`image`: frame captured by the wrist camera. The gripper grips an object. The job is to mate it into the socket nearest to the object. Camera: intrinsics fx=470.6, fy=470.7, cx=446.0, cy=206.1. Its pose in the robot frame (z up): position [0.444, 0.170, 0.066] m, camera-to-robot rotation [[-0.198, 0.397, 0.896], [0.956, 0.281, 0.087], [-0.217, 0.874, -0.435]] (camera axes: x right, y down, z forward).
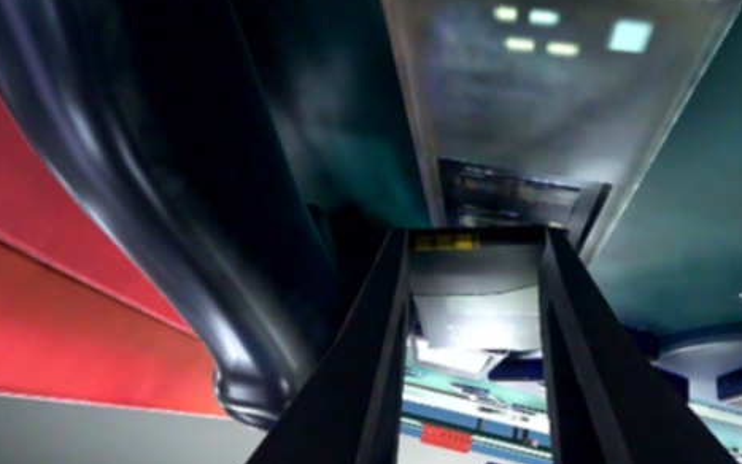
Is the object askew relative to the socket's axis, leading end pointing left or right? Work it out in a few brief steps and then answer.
Leading end at (476, 282)
10 mm back along its center line: (477, 317)
If it were straight, that would be at (469, 318)
The difference has a component of 7.6 px right
At about 3.87 px/mm, that's 7.6 / 3.87 = 2.0 mm
Its rear end leans asin(2.0 / 10) = 12° that way, so its leading end points left
Answer: left
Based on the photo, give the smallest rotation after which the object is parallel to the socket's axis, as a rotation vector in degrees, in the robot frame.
[8, 14, 0]
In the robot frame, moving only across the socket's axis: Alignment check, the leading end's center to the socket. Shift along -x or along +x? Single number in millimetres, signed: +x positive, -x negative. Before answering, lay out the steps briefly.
Move right ≈ 7.1 mm, along [-0.23, 0.97, 0.00]
Move farther from the camera ≈ -12.4 mm, along [0.97, 0.23, 0.00]
x: 7.1 × -0.23 + -12.4 × 0.97 = -13.7 mm
Answer: -13.7
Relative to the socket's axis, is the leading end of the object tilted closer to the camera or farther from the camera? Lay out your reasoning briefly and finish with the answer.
If it were straight, the object would be seen about 72° from end-on
It's seen about 60° from end-on
Its rear end leans 72 - 60 = 12° closer to the camera, so its leading end points farther from the camera
Answer: farther
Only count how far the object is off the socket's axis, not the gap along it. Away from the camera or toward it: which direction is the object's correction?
Toward the camera.
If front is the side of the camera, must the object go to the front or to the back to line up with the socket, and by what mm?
To the front, 12.4 mm.
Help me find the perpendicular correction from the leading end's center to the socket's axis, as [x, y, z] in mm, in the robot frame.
[-13.7, 4.0, 0.0]
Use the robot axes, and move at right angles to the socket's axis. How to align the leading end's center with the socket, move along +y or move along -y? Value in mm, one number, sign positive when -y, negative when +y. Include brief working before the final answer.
Move right ≈ 7.1 mm, along [-0.23, 0.97, 0.00]
Move farther from the camera ≈ -12.4 mm, along [0.97, 0.23, 0.00]
y: 7.1 × 0.97 + -12.4 × 0.23 = 4.0 mm
Answer: -4.0
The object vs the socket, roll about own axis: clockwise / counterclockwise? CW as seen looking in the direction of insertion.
counterclockwise
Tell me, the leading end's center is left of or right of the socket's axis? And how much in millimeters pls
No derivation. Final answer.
7.1 mm left
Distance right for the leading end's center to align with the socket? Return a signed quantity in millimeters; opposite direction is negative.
7.1
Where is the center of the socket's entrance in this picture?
(514, 227)
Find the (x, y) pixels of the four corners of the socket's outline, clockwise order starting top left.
(435, 156), (615, 183), (569, 276), (451, 254)
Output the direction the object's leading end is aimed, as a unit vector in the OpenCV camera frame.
[0.02, -0.78, 0.63]
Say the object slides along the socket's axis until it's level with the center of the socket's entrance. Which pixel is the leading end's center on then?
(485, 240)
